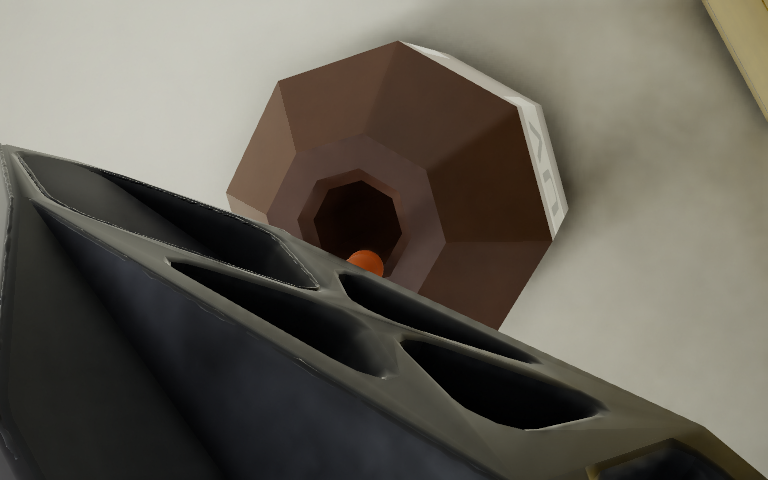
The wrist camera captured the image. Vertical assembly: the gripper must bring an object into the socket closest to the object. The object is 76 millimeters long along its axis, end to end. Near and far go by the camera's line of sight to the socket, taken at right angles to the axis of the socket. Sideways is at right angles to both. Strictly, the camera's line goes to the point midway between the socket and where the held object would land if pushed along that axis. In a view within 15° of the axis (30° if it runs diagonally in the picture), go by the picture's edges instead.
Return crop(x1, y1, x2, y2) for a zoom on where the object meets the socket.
crop(220, 90, 520, 390)
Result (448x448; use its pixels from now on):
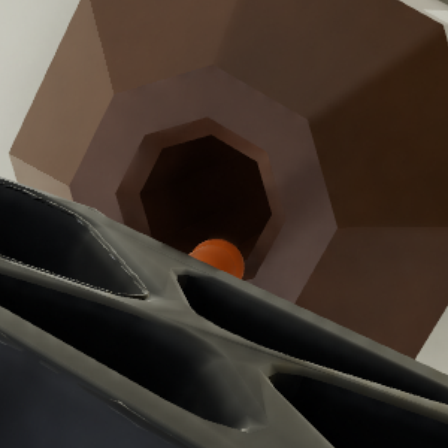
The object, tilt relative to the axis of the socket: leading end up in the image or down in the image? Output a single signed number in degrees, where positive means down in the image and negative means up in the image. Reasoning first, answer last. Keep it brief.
Leading end at (224, 261)
10 mm back along its center line: (185, 286)
If it were straight, that would be at (185, 286)
The difference has a component of 0.6 px up in the image
At about 13.22 px/mm, that's 0.6 / 13.22 = 0.0 mm
Its rear end leans asin(0.0 / 10) = 0° that way
Answer: 0
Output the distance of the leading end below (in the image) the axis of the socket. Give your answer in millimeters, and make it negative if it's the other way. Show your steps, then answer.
Leading end at (224, 261), socket at (199, 206)
Gap along the axis ≈ 0.6 mm
Pushed straight in, it lands at (226, 260)
Its miss has a component of 60.2 px down in the image
Scale that way ≈ 11.91 px/mm
Offset = 60.2 / 11.91 = 5.1 mm
Answer: 5.1
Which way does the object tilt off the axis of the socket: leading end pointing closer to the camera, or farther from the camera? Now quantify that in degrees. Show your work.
If it were straight, the object would be seen about 21° from end-on
It's seen about 20° from end-on
Its rear end leans 21 - 20 = 1° closer to the camera, so its leading end points farther from the camera
Answer: farther, 1°
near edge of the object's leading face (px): (245, 249)
